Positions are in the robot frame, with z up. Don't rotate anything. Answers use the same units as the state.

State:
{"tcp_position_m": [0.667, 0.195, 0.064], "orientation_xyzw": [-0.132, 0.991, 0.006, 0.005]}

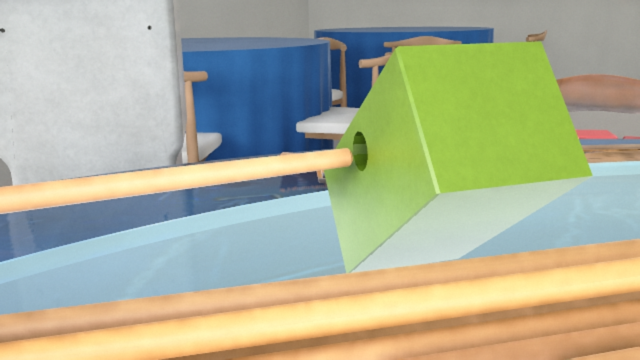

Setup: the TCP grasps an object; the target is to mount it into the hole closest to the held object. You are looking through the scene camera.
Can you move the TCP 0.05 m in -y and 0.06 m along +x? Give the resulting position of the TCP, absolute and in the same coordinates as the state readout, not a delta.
[0.727, 0.145, 0.064]
